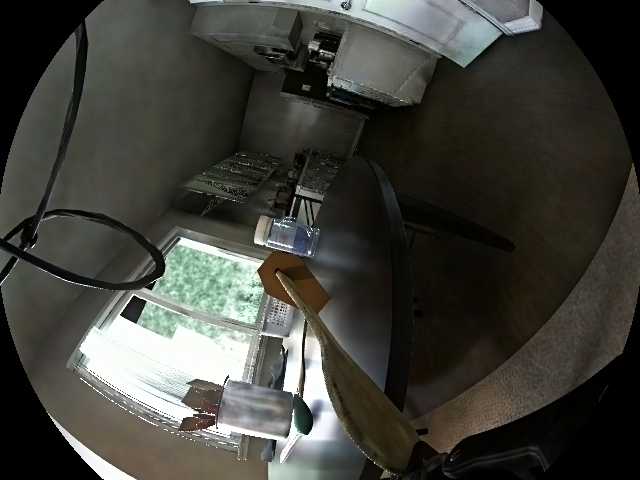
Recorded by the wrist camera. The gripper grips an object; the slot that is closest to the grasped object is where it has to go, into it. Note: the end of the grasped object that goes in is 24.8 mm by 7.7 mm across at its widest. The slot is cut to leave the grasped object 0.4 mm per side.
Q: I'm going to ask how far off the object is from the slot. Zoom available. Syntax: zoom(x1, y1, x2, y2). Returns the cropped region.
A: zoom(240, 220, 340, 320)
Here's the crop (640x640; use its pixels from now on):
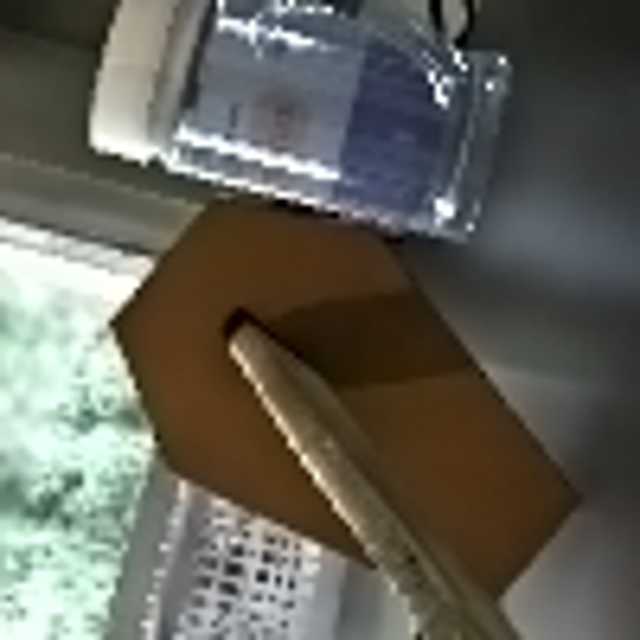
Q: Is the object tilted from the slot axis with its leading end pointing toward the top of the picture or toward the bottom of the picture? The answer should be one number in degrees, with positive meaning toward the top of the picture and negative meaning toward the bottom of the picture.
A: 9
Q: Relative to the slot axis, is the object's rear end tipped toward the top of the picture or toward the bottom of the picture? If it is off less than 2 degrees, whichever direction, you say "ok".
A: down
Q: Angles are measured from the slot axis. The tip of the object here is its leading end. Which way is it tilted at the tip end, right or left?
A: left
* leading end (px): (274, 358)
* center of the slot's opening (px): (269, 351)
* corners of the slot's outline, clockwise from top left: (239, 303), (321, 371), (299, 398), (216, 330)
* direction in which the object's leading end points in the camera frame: [-0.33, -0.14, 0.94]
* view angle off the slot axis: 8 degrees
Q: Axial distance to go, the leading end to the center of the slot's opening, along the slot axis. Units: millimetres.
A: Hard to tell from nearly end-on: probably 0 to 14 mm. A look from the side would settle it.
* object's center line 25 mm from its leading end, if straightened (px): (271, 374)
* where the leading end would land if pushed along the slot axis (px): (274, 357)
